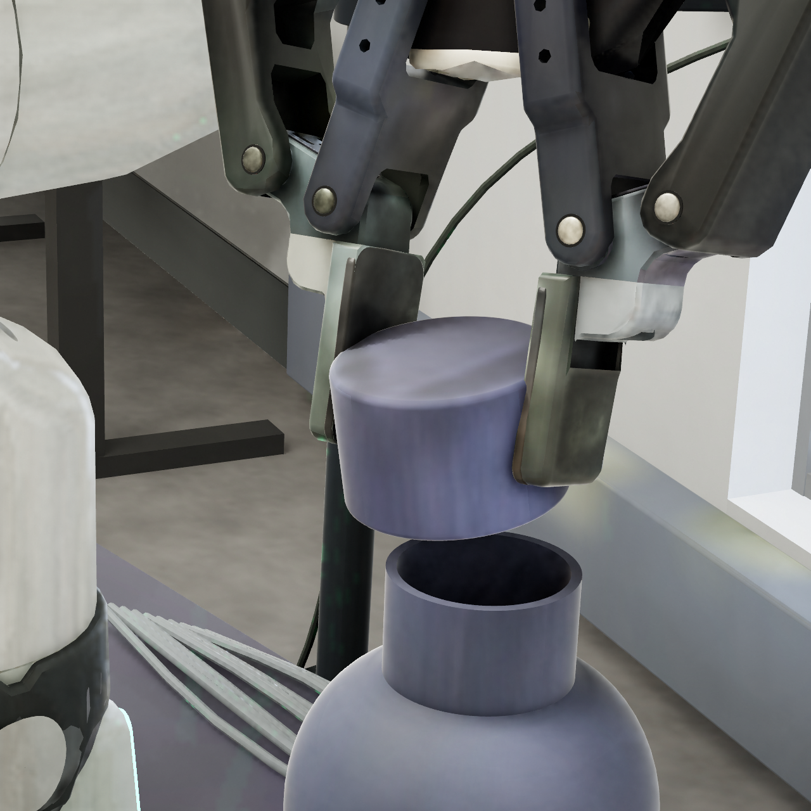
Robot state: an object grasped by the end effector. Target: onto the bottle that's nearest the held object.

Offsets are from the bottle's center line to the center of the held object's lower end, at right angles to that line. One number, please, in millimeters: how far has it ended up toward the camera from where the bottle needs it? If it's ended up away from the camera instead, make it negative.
-8.6 mm
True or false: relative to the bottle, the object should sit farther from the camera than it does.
False
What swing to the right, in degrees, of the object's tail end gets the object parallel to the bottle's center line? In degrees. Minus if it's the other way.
8
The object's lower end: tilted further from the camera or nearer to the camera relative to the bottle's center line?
further
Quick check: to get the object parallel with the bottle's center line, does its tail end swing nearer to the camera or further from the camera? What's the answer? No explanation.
further
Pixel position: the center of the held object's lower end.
(457, 491)
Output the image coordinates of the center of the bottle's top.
(483, 568)
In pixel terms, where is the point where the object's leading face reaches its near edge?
(455, 542)
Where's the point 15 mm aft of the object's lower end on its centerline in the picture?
(450, 418)
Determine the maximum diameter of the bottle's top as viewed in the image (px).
197
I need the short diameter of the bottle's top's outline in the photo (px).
80
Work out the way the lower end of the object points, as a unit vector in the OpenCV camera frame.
[0.10, 0.91, 0.39]
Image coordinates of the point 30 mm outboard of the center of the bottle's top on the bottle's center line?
(491, 416)
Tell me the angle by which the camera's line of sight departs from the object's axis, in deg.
65
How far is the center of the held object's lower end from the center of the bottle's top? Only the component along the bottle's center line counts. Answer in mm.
11.7 mm
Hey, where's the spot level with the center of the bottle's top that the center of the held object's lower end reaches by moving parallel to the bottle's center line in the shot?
(454, 548)
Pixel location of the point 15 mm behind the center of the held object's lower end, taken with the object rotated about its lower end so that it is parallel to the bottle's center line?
(461, 415)
